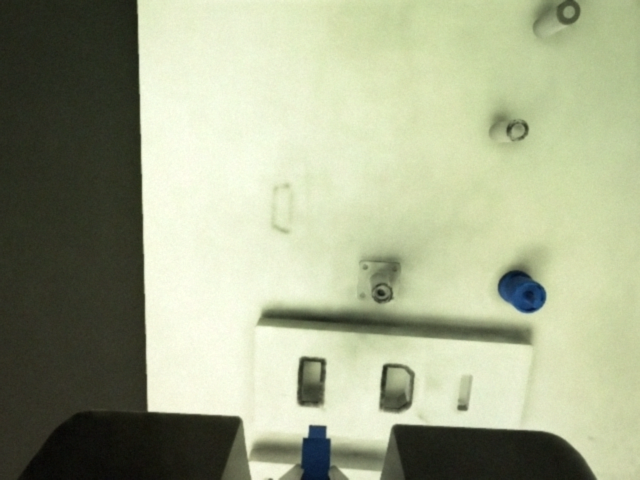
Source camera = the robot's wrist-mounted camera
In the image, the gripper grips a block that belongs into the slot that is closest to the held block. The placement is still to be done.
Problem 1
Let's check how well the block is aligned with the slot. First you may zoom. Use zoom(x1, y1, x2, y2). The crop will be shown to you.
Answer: zoom(210, 270, 420, 480)
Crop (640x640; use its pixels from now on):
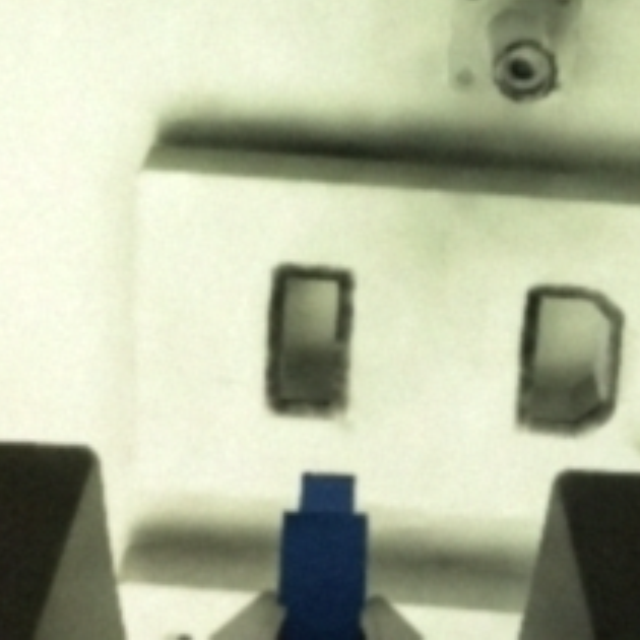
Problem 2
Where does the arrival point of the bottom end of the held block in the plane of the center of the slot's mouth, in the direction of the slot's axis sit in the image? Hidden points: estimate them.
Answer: (336, 404)
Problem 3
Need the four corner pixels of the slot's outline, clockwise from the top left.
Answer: (285, 277), (339, 281), (331, 405), (278, 401)
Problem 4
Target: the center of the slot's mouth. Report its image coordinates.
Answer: (308, 342)
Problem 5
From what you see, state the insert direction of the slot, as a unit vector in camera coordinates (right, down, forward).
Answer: [0.04, -0.21, 0.98]
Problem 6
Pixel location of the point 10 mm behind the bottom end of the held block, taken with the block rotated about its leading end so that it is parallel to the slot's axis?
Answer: (323, 605)
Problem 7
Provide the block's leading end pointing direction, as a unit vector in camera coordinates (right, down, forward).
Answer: [0.03, -0.09, 1.00]
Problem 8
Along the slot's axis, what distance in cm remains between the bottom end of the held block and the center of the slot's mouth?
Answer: 2.97 cm
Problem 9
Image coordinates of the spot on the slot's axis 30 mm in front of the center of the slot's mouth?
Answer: (294, 475)
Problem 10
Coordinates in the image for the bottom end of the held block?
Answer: (327, 546)
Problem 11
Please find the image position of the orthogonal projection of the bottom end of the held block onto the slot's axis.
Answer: (294, 473)
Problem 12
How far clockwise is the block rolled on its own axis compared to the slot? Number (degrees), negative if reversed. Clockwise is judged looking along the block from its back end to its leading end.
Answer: -3
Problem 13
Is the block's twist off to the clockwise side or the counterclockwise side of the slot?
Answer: counterclockwise
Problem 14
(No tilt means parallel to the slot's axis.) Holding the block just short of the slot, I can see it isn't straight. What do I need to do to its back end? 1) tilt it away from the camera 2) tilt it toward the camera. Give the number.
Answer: 1
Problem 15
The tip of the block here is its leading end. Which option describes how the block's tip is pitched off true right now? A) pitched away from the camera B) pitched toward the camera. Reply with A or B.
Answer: A
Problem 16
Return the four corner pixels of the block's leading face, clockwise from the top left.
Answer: (302, 472), (355, 474), (352, 619), (300, 617)
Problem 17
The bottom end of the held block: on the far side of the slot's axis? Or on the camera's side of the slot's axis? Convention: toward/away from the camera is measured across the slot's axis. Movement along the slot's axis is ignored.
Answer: Far side
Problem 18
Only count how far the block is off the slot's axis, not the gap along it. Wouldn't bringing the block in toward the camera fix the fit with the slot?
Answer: Yes
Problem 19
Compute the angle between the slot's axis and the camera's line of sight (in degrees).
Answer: 30
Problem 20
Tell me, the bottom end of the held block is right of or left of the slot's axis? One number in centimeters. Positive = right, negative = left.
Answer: 0.47
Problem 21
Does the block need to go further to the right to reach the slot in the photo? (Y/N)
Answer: N
